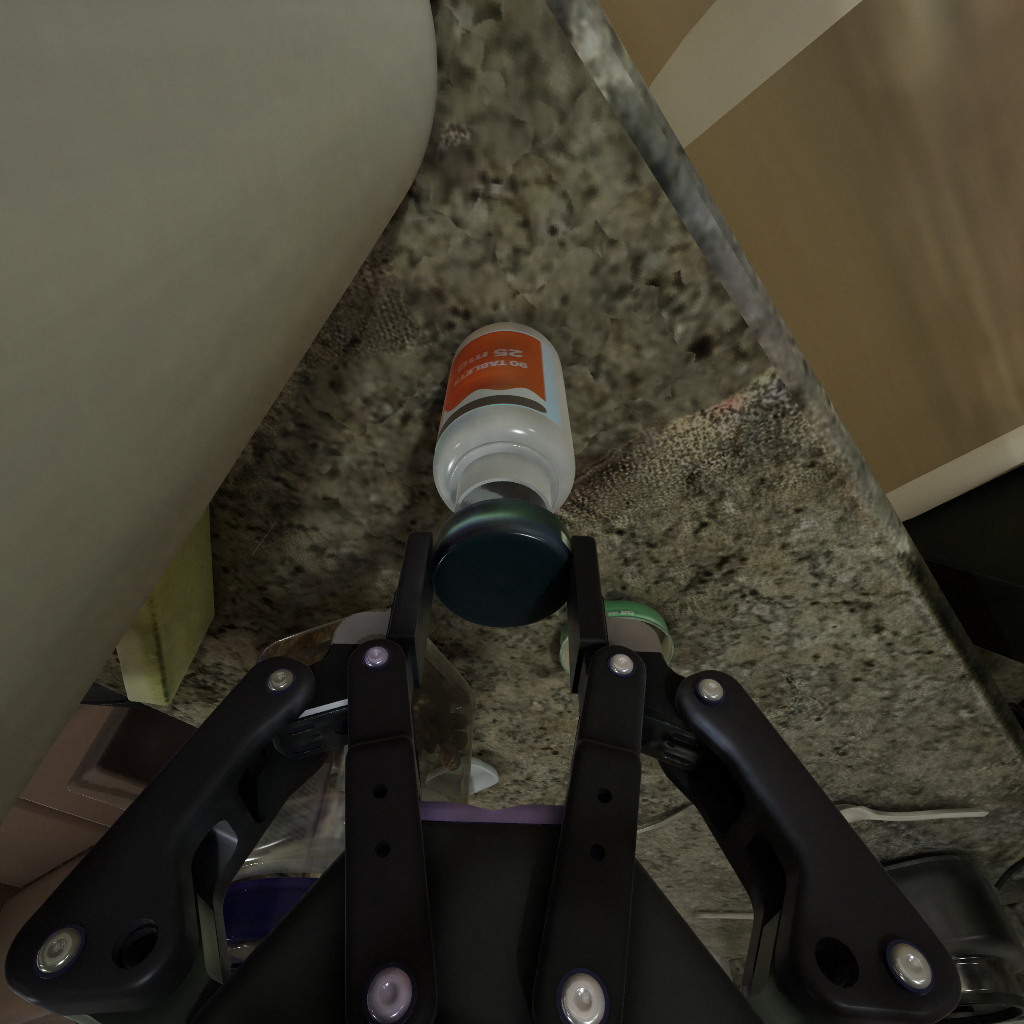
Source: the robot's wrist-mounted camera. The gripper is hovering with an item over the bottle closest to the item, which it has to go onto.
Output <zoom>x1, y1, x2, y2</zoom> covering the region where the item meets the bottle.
<zoom>390, 410, 590, 610</zoom>
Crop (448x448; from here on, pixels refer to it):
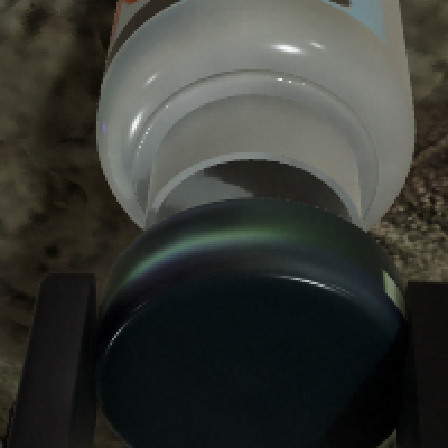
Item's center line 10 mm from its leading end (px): (254, 370)
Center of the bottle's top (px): (253, 240)
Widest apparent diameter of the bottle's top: 220 px
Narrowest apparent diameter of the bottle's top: 167 px
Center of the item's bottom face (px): (254, 314)

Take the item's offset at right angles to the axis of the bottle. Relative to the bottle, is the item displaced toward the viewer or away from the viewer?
Toward the viewer

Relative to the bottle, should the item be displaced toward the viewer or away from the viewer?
Away from the viewer
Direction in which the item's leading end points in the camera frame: [-0.01, -0.64, 0.76]
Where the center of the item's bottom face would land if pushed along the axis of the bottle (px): (256, 221)
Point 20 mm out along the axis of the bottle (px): (251, 337)
